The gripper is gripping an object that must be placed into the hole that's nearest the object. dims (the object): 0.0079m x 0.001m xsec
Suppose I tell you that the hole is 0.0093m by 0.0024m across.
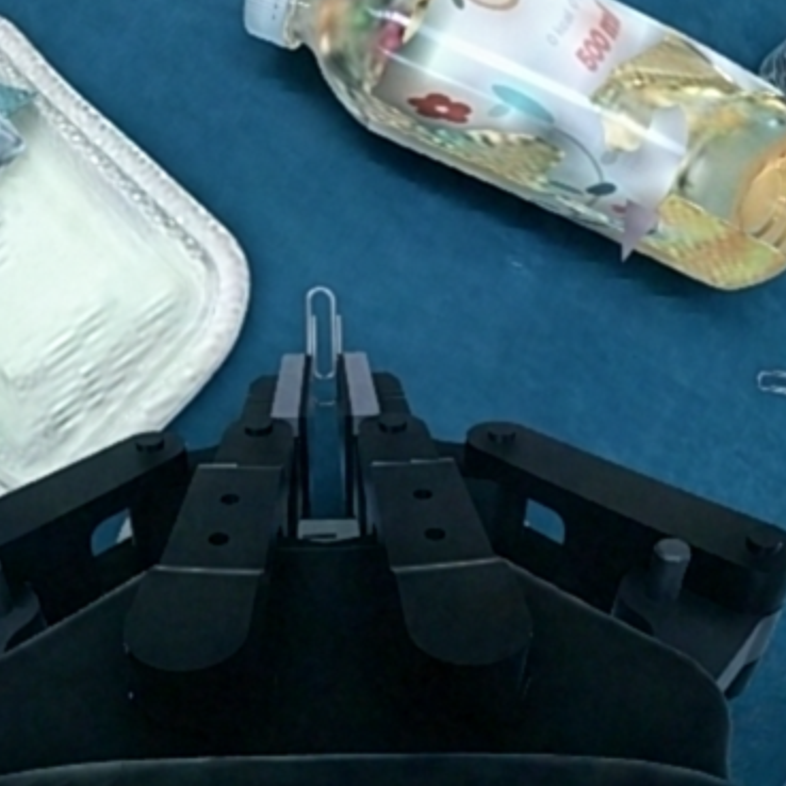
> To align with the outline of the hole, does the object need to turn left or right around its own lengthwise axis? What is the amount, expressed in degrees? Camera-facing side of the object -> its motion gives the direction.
Hard to tell from this view: somewhere between 18.0° left and 13.0° right. I'd look again from closer, or from another side.
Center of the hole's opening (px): (319, 536)
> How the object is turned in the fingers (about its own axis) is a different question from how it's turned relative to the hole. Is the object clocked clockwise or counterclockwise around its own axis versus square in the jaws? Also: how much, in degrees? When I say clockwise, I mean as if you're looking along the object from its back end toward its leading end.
Unclear from this view: somewhere between 18.0° clockwise and 13.0° counterclockwise. I'd look again from closer, or from another side.
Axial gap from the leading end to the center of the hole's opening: 38 mm
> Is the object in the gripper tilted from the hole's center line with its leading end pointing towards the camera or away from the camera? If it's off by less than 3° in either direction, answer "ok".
Towards
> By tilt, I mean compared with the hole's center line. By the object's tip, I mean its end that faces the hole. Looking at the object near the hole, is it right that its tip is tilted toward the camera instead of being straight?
Yes
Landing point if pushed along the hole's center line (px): (328, 538)
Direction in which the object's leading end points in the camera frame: [0.03, 1.00, -0.02]
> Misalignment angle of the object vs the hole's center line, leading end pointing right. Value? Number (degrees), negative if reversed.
0.4
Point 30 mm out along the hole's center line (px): (317, 435)
